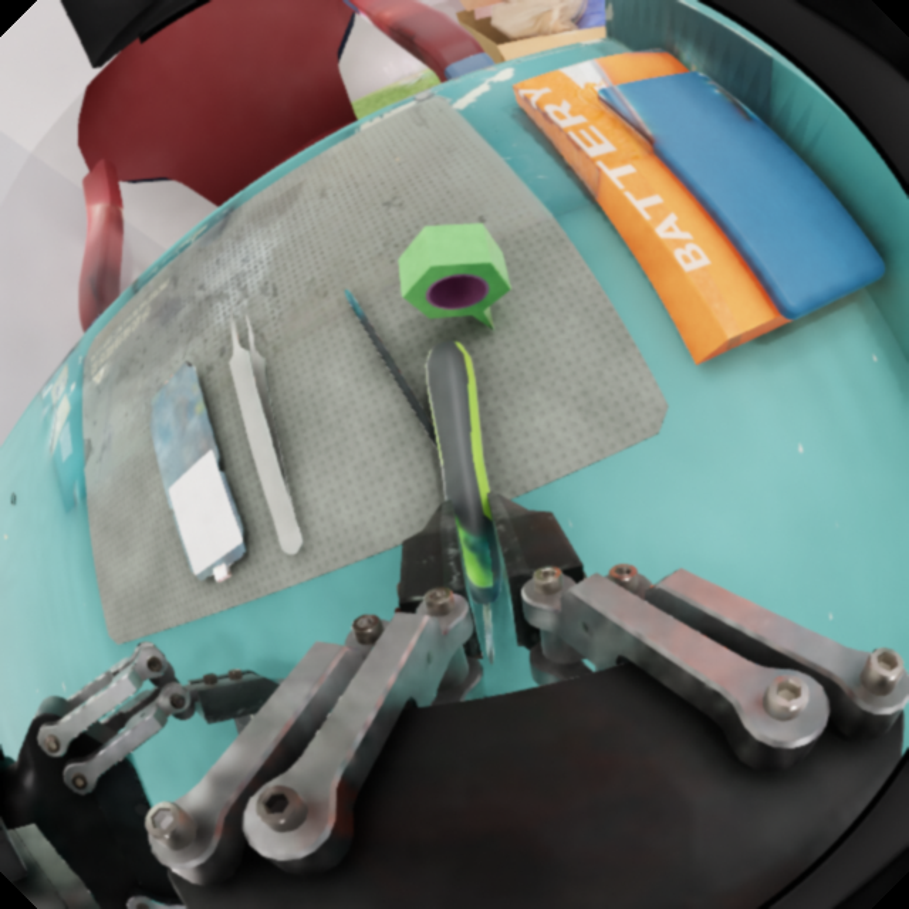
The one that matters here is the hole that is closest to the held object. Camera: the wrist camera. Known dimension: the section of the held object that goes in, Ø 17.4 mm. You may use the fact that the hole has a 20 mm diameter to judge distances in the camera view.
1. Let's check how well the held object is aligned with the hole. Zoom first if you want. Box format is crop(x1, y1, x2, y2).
crop(340, 220, 610, 490)
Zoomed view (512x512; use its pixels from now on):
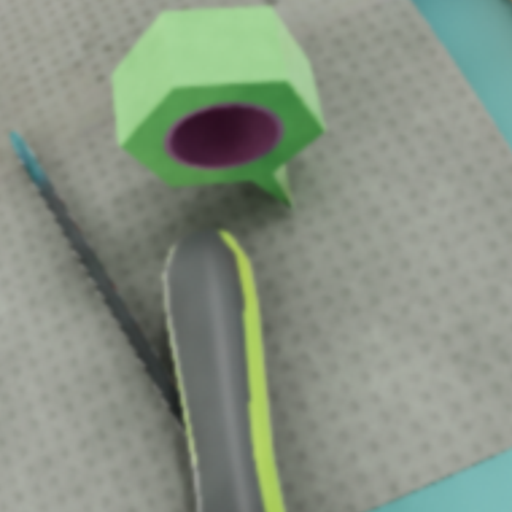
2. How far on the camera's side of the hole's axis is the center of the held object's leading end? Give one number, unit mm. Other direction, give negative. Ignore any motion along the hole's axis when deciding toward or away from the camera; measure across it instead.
-17
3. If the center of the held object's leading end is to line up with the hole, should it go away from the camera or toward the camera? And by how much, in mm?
17 mm toward
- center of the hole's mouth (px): (224, 137)
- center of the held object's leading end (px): (202, 239)
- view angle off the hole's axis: 57 degrees
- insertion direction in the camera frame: [-0.13, -0.97, 0.21]
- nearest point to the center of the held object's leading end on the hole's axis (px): (233, 193)
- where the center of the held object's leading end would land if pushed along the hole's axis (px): (195, 187)
